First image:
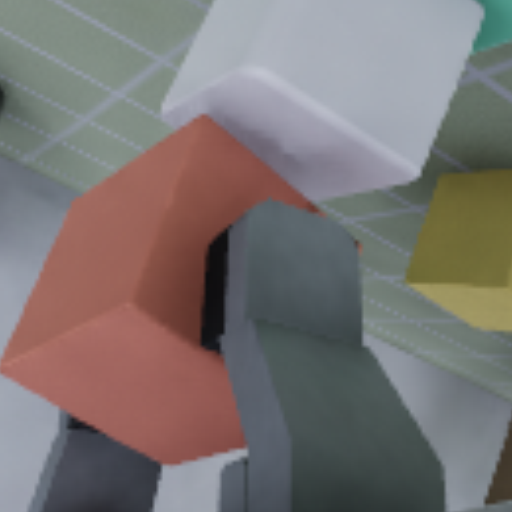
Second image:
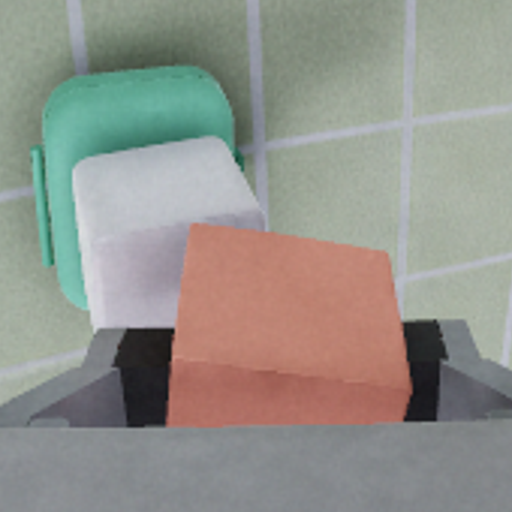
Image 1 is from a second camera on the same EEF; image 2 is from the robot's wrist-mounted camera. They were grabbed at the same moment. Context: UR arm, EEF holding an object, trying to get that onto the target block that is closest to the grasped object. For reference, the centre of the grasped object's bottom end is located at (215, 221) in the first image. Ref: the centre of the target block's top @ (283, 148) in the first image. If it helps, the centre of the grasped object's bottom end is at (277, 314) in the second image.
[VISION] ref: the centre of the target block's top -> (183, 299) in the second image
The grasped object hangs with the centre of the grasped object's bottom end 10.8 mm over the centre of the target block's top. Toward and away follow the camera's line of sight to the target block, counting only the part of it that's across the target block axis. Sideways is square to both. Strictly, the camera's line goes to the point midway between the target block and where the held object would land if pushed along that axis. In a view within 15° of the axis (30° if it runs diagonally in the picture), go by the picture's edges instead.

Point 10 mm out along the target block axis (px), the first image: (261, 208)
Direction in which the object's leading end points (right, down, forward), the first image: [0.23, -0.83, 0.52]
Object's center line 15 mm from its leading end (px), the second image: (275, 370)
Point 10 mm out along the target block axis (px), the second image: (197, 327)
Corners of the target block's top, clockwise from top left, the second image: (84, 239), (267, 206), (269, 351), (106, 386)
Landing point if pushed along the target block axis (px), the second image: (258, 284)
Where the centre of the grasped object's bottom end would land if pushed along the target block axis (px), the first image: (237, 162)

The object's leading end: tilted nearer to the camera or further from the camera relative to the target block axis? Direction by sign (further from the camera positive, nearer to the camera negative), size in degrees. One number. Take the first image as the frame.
21

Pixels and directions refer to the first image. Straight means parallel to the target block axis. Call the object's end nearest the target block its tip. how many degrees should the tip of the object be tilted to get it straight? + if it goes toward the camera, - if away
+21°

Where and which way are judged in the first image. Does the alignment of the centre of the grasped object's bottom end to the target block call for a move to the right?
Yes

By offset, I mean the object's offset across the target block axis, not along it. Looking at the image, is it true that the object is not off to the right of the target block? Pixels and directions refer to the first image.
Yes

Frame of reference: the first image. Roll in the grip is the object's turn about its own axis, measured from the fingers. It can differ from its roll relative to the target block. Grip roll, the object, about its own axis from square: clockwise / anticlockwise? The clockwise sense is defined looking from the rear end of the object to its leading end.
Clockwise

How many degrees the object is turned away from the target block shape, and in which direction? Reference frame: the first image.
8° clockwise

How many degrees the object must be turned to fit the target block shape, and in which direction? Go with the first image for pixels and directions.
8° counterclockwise

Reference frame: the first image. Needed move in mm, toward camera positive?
13.4 mm

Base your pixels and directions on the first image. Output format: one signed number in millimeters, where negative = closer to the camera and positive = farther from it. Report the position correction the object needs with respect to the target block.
-13.4

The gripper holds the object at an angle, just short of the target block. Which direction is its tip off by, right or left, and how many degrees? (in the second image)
Right, 21 degrees
